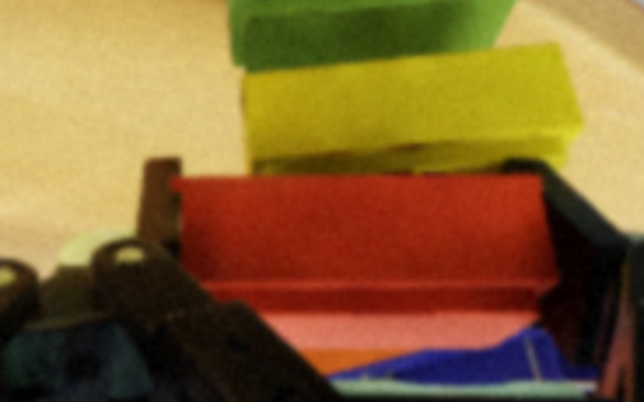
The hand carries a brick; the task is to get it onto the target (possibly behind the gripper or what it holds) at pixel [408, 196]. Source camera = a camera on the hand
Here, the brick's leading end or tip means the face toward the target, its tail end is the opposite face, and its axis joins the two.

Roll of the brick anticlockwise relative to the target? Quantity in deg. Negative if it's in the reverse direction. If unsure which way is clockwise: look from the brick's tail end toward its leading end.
-5.0
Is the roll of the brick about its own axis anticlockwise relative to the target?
no
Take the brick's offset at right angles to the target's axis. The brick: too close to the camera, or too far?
Too close
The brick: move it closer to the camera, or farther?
Farther
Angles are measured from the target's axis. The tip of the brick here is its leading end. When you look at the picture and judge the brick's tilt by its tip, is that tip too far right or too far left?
The tip is too far right.
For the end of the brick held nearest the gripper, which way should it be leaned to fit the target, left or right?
right
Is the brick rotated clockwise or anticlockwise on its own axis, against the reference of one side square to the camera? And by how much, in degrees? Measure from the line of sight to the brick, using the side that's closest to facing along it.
clockwise, 12.4°
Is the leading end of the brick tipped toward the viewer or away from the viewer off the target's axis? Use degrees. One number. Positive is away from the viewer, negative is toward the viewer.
1.4
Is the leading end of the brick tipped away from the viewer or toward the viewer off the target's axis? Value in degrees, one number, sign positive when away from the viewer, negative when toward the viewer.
1.4
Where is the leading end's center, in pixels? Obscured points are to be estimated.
[338, 207]
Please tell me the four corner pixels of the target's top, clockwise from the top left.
[266, 185], [576, 156], [533, 205], [263, 230]
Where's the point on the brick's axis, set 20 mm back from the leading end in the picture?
[349, 312]
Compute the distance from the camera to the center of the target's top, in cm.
18.2 cm
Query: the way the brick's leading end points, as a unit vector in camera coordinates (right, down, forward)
[0.00, -0.89, 0.45]
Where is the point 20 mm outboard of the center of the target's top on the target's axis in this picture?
[428, 291]
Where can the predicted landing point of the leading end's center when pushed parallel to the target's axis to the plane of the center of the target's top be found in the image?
[333, 178]
